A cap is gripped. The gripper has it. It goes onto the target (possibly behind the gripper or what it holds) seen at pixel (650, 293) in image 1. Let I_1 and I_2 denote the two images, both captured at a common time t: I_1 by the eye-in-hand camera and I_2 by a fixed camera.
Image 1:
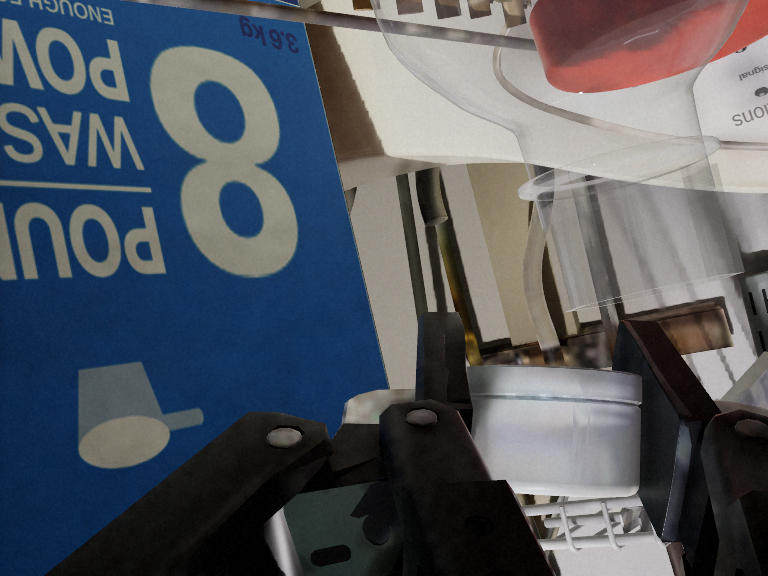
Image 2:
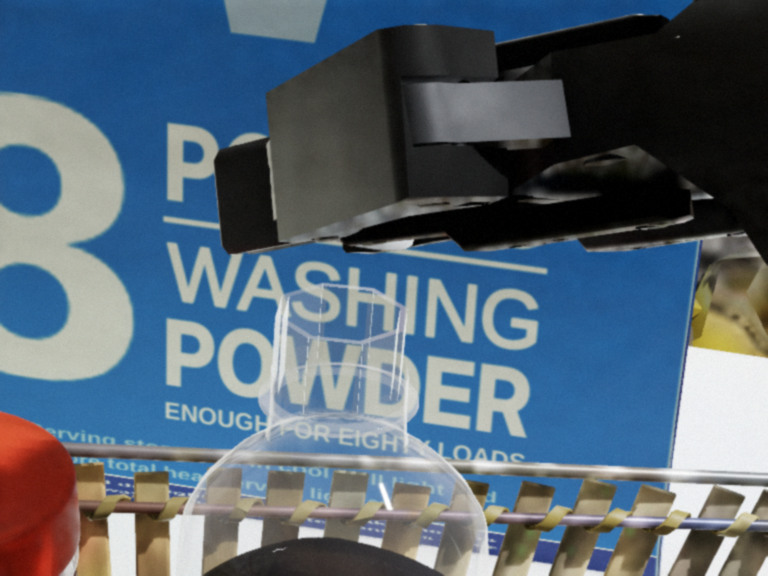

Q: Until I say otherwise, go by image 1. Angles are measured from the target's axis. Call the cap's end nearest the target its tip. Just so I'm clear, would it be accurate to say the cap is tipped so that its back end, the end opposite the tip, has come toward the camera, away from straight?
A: Yes
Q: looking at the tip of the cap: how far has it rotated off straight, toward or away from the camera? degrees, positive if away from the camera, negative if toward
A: +7°
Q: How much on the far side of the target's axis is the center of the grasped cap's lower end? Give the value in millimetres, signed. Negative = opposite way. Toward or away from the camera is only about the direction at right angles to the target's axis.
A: 15.2
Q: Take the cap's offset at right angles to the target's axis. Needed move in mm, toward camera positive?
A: 15.2 mm
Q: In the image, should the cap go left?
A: No
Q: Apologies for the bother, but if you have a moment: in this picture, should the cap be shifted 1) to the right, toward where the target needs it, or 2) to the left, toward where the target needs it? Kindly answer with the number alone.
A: 1
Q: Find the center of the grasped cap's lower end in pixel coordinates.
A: (547, 373)
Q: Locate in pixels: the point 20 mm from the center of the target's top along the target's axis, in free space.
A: (682, 425)
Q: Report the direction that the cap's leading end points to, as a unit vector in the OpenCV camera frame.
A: [0.05, -0.99, 0.16]
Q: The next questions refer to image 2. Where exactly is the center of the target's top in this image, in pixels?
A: (342, 312)
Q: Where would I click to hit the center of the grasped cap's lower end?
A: (337, 220)
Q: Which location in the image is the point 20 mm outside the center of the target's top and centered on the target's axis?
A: (349, 218)
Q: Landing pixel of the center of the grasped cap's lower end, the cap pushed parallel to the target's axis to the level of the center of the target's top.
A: (334, 259)
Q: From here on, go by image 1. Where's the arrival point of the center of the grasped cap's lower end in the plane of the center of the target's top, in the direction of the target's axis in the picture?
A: (535, 322)
